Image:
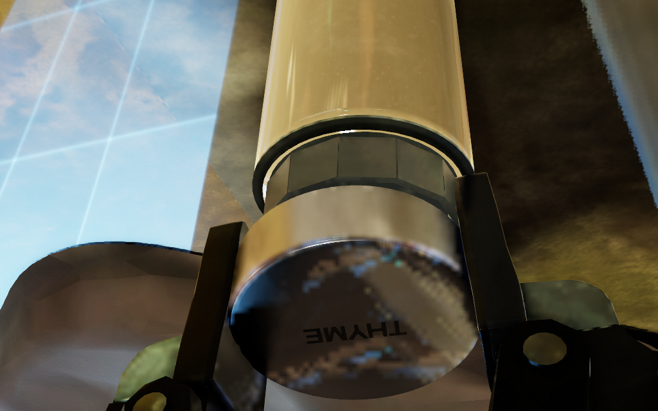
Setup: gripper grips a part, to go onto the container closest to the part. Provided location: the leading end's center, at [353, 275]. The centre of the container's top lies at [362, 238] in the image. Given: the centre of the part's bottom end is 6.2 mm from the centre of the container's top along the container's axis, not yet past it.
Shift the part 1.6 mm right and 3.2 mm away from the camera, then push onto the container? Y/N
No. That move goes the wrong way. Tilt the part's rear end 2° left and 13° away from the camera, pivoting on its leading end. Shift the part 1.6 mm right and 3.2 mm toward the camera. Then push it straight on.
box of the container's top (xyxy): [263, 176, 464, 287]
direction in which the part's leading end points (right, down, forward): [0.01, -0.65, 0.76]
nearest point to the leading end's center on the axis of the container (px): [362, 267]
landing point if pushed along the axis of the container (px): [353, 247]
